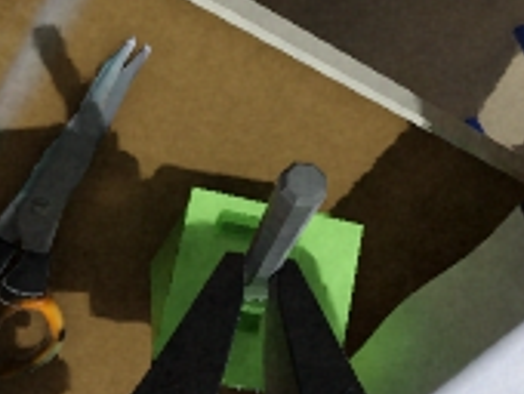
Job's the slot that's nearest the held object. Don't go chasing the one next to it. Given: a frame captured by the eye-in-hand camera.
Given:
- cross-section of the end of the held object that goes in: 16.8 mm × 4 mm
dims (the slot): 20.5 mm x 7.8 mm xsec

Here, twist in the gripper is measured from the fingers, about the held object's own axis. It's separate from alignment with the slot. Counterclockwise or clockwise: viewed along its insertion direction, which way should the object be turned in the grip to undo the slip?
It should be turned clockwise in the grip.
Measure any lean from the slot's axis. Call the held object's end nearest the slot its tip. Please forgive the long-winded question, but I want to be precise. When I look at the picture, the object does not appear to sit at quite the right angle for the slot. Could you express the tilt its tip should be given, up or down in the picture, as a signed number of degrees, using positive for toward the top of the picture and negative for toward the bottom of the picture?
+4°
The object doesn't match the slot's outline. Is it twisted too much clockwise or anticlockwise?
anticlockwise
